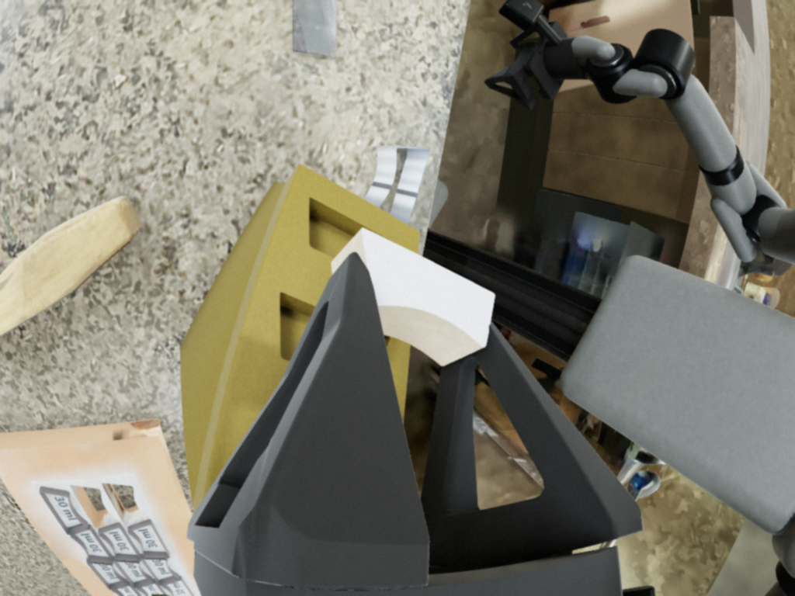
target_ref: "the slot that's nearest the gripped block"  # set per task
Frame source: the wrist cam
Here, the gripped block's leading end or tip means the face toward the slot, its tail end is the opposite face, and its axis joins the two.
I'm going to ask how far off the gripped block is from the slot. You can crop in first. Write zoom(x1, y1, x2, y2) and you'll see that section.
zoom(170, 130, 520, 480)
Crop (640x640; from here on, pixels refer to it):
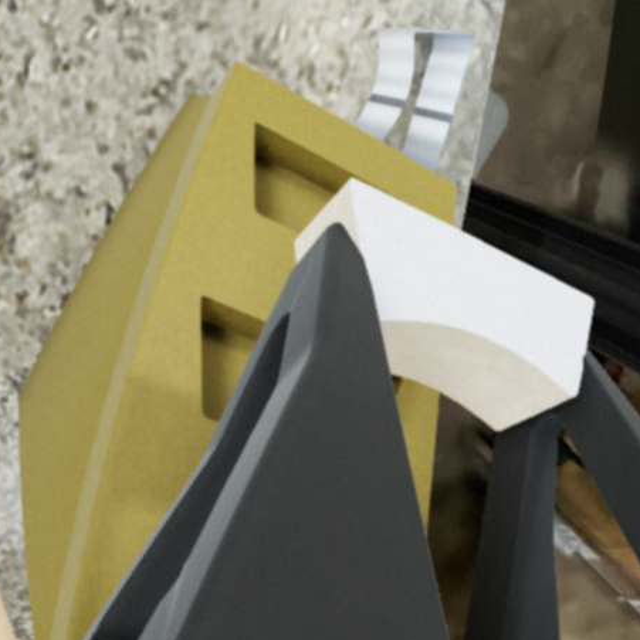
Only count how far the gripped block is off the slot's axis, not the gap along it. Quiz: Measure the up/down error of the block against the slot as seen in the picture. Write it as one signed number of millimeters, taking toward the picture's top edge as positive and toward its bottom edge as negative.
-2.4 mm
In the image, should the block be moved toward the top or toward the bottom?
Top
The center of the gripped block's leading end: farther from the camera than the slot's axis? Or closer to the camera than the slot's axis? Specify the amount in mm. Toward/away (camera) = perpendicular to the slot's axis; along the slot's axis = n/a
closer, 3.3 mm
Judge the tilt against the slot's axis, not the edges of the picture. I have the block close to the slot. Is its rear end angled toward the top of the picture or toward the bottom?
Top
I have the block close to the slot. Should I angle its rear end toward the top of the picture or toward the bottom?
Bottom
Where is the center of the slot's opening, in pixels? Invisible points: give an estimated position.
(298, 391)
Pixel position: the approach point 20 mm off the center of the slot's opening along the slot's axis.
(348, 365)
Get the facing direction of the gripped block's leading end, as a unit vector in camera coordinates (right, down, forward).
[-0.56, 0.42, 0.71]
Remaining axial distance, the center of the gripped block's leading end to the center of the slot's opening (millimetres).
43.0 mm
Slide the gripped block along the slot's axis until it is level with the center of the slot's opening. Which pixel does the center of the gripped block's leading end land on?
(292, 406)
